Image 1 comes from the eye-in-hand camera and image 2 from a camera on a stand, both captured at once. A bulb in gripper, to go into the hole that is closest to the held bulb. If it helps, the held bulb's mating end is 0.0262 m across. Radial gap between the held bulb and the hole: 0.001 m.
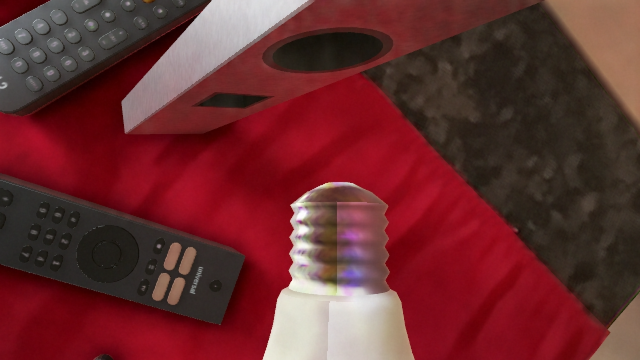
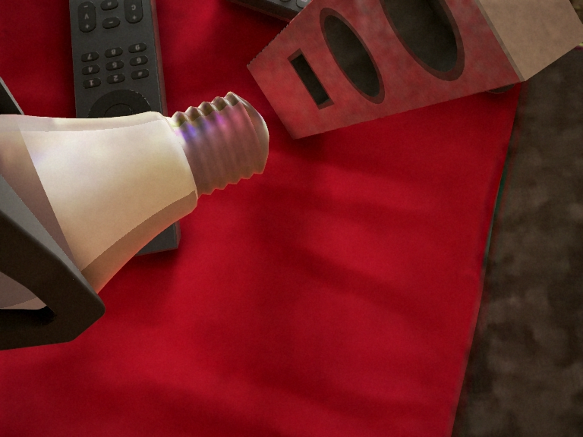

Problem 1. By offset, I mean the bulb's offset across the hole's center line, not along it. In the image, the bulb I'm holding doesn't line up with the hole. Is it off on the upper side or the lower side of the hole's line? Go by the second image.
lower
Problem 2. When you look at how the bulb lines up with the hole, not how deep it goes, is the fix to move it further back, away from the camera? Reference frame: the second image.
No
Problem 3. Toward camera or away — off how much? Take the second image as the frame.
3.9 mm away from the camera.
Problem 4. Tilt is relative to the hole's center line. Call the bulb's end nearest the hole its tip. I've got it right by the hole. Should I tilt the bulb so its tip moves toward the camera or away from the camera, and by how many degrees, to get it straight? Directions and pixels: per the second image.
Tip toward the camera, 4.5°
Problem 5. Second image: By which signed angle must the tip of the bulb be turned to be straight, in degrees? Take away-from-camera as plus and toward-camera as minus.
-4.5°
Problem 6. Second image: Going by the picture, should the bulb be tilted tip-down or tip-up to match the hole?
tip-up
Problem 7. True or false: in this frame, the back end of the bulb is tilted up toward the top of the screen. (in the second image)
True
